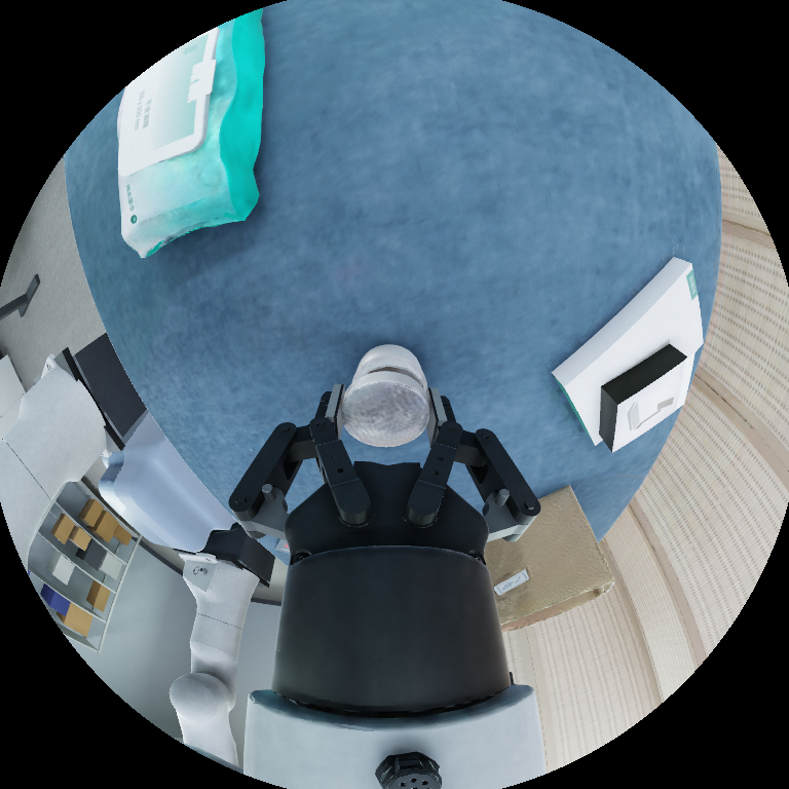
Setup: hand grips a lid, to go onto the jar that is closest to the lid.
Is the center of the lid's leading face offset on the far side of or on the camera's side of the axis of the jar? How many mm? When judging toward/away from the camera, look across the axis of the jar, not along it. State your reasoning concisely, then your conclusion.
Leading end at (385, 406), jar at (389, 396)
Gap along the axis ≈ 11.9 mm
Pushed straight on, it lands at (385, 395)
Its miss has a component of 0.5 px towards the camera
Scale that way ≈ 1.19 px/mm
Offset = 0.5 / 1.19 = 0.4 mm
Answer: 0.4 mm to the camera's side
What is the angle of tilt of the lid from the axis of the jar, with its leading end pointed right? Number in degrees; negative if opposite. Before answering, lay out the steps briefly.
Leading end at (385, 406)
10 mm back along its center line: (385, 416)
If it were straight, that would be at (385, 415)
The difference has a component of 0.0 px right
At about 1.59 px/mm, that's 0.0 / 1.59 = 0.0 mm
Its back end leans asin(0.0 / 10) = 0° that way
Answer: 0
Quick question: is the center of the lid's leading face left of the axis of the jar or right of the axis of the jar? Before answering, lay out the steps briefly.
Leading end at (385, 406), jar at (389, 396)
Gap along the axis ≈ 11.9 mm
Pushed straight on, it lands at (385, 395)
Its miss has a component of 3.9 px left
Scale that way ≈ 1.45 px/mm
Offset = 3.9 / 1.45 = 2.7 mm
Answer: Left
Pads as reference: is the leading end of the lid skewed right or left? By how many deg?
0°
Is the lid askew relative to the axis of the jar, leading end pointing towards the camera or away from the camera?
Towards
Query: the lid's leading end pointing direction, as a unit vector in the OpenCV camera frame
[-0.02, -0.62, 0.78]
